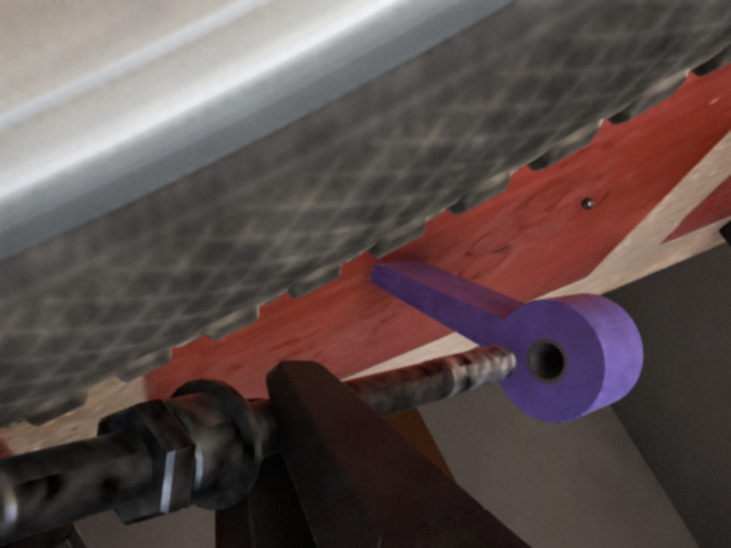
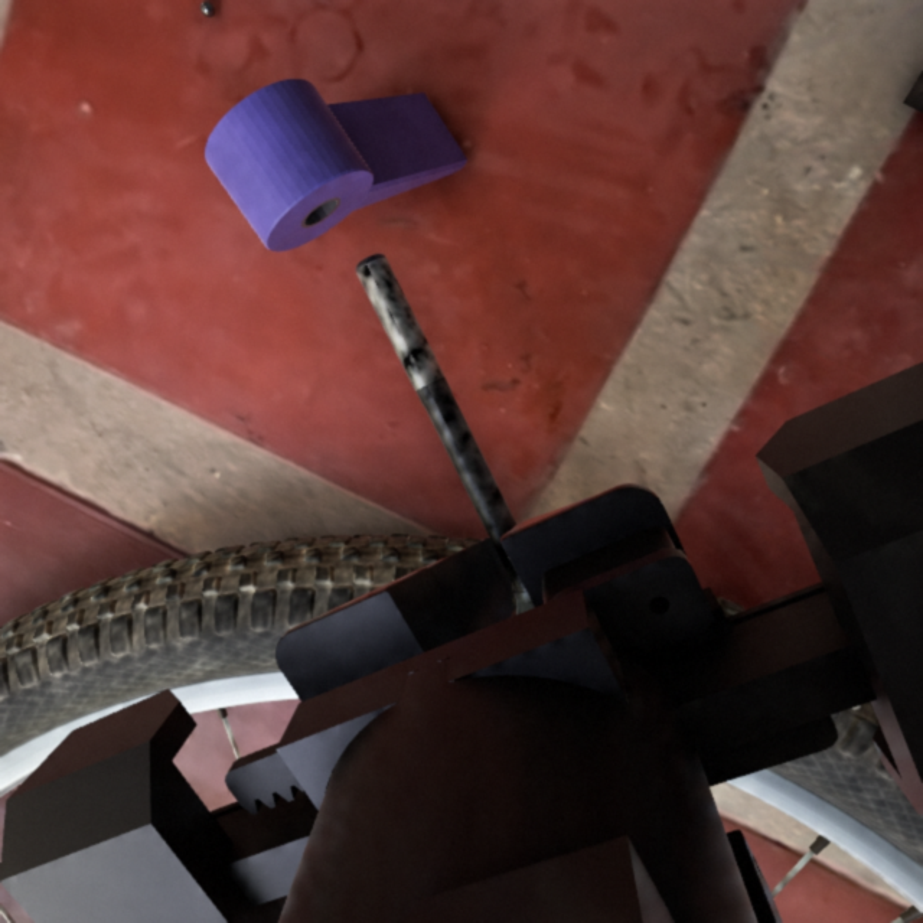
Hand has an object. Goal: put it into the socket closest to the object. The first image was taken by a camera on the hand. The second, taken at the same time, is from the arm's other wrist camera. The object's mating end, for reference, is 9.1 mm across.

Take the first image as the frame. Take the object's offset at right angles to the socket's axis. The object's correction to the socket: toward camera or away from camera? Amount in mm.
Toward camera, 4 mm.
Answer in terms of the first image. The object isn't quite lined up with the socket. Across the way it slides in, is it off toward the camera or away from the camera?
away
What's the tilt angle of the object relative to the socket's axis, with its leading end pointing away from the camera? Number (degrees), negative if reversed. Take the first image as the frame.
8.2
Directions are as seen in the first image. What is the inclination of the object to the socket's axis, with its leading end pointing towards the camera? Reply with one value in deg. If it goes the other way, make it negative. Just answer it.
-8.2
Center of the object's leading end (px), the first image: [501, 361]
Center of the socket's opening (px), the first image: [546, 361]
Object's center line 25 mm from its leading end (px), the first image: [460, 372]
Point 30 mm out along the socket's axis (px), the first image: [489, 377]
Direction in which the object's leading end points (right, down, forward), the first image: [0.54, -0.01, 0.84]
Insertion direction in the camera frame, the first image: [0.65, -0.05, 0.76]
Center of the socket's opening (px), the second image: [321, 213]
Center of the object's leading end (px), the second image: [368, 260]
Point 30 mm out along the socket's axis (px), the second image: [386, 308]
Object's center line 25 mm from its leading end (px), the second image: [410, 343]
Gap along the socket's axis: 1.6 cm
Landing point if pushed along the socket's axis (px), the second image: [333, 208]
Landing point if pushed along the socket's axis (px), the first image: [531, 353]
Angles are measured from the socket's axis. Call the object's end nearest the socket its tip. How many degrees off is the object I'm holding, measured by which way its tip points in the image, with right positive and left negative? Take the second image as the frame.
8.1°
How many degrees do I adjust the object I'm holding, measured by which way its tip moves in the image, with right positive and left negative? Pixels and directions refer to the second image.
-8.1°
